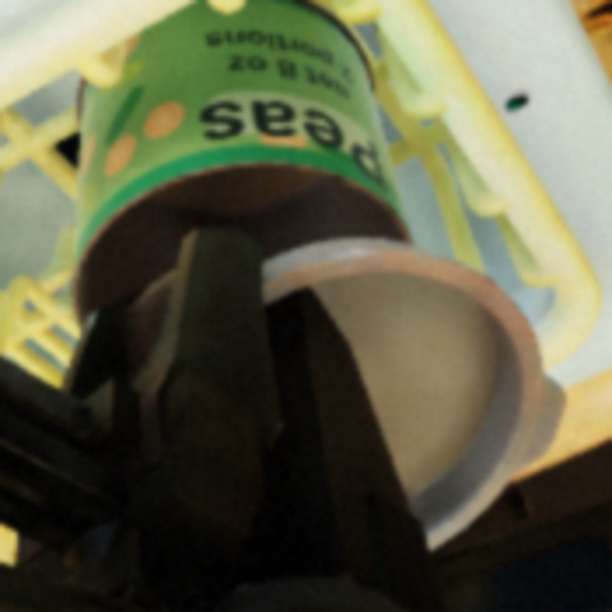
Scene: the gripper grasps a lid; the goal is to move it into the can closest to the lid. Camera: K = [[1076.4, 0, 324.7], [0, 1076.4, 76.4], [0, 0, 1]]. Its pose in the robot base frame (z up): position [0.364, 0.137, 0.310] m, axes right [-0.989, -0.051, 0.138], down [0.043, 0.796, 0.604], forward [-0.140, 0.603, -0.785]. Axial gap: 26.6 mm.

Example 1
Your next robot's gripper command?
Tilt the lid's tail end 8° left and 12° away from the camera, pivoting on its leading end. Shift the lid 12.3 mm left and 3.2 mm away from the camera. Then guide it straight in.
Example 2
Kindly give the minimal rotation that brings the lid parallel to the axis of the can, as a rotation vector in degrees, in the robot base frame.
[-13, 6, 0]
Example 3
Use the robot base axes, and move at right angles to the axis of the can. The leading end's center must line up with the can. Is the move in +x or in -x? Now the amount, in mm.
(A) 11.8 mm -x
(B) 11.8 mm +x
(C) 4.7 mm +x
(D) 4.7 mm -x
B
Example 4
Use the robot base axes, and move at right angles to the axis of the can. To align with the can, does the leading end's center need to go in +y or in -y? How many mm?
4.6 mm +y
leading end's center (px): [333, 390]
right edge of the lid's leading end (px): [500, 347]
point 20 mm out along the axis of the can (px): [257, 380]
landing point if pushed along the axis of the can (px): [312, 269]
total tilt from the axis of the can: 15°
